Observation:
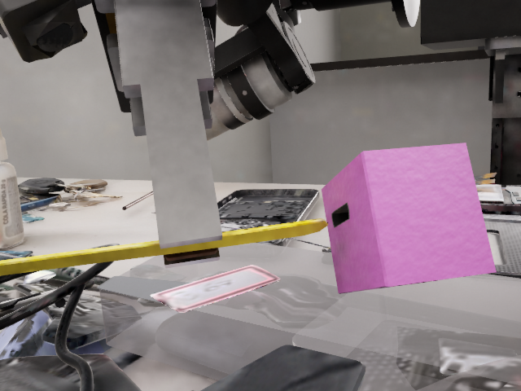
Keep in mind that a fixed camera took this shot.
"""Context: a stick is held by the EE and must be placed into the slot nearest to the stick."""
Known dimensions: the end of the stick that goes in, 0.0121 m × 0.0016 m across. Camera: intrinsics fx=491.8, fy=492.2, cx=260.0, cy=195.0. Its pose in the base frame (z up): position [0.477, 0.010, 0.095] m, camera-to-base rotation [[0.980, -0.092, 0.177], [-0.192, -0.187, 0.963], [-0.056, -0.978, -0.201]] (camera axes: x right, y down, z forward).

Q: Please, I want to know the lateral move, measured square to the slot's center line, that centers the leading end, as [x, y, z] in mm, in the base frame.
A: [0.0, 1.2, 2.1]
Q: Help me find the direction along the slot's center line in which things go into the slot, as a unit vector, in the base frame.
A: [1.00, 0.00, 0.00]
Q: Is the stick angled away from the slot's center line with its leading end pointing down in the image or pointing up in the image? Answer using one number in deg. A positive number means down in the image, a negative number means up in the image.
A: -1
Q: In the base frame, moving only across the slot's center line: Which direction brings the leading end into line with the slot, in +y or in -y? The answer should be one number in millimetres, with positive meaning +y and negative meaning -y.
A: +1
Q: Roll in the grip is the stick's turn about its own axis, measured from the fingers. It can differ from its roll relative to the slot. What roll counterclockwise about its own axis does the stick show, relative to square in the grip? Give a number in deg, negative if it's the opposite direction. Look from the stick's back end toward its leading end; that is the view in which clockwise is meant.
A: -2
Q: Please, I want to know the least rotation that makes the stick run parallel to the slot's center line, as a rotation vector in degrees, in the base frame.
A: [0, 1, 0]
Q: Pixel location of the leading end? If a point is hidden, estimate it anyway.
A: (327, 224)
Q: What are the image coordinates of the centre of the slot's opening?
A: (340, 215)
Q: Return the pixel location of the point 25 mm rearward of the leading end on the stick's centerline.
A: (243, 235)
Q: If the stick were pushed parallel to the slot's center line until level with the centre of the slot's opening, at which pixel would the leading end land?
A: (341, 223)
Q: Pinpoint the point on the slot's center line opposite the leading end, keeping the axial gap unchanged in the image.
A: (325, 217)
